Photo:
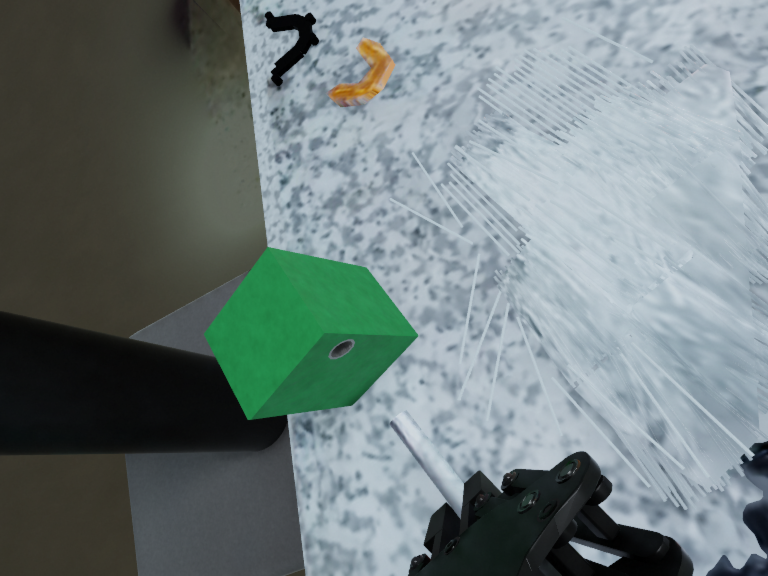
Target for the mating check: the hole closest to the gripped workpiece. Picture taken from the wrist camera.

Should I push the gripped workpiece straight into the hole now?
No. Swing the gripped workpiece's back end 3° to the left, pivoting on its leading end. Move the gripped workpiece 3.2 mm to the left and 7.1 mm nearer to the camera. Then guide it straight in.
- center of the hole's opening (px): (341, 349)
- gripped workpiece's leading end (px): (398, 417)
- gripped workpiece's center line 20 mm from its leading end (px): (434, 465)
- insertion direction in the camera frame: [-0.54, -0.70, 0.46]
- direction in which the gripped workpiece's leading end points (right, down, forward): [-0.59, -0.68, 0.43]
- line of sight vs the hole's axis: 65°
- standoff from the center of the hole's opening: 30.8 mm
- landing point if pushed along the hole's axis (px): (353, 351)
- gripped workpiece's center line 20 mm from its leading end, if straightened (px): (431, 466)
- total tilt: 4°
